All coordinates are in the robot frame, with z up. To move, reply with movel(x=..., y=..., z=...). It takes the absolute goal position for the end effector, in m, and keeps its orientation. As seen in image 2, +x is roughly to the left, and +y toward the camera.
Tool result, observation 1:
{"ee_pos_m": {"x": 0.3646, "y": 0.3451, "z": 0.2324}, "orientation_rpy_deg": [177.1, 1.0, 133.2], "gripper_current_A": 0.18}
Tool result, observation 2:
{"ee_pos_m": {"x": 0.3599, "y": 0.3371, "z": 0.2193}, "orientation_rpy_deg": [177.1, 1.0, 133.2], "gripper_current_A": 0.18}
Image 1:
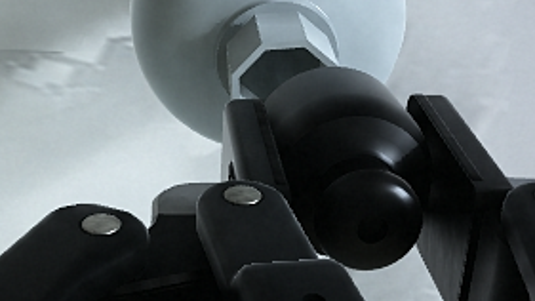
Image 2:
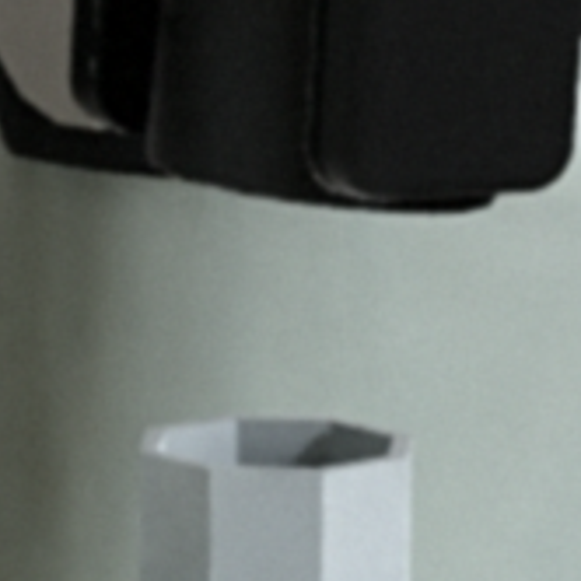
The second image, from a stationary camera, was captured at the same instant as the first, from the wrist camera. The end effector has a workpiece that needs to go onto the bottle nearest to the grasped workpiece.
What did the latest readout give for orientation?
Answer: [177.1, 1.0, 133.2]
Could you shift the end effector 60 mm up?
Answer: movel(x=0.3599, y=0.3371, z=0.2793)
